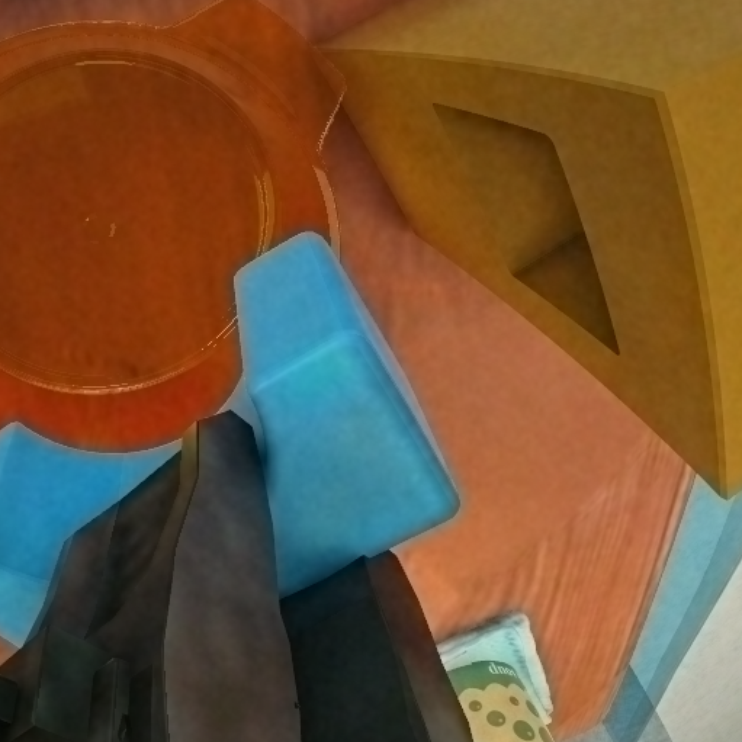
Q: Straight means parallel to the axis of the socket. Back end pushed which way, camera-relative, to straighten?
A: Toward the camera.

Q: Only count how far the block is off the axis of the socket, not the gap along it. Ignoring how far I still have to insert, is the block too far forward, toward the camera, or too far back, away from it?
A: It's too far forward.

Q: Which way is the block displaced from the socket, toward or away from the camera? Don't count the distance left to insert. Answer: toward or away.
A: toward

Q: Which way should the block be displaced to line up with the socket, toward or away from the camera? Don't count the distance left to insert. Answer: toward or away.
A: away

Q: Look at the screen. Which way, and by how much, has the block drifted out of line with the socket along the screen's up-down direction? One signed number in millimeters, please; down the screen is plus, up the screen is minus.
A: +6.6 mm

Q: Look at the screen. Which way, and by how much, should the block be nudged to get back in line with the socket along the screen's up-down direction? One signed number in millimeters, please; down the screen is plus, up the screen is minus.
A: -6.6 mm

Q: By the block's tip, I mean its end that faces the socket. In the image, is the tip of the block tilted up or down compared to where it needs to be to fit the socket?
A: down
